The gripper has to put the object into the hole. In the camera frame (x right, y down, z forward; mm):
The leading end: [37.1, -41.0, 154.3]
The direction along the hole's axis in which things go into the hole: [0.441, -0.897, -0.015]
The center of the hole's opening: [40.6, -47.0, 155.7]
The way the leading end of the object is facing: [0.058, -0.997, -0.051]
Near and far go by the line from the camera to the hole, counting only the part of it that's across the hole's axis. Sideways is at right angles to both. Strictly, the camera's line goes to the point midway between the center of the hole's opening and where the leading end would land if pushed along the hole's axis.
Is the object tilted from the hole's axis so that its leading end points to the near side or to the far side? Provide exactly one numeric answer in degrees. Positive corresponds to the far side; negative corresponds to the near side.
-5
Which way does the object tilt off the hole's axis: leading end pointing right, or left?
Left
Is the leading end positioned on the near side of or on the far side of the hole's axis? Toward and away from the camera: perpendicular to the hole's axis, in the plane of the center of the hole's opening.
Near side
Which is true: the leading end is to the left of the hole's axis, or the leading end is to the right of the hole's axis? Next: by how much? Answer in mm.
0 mm
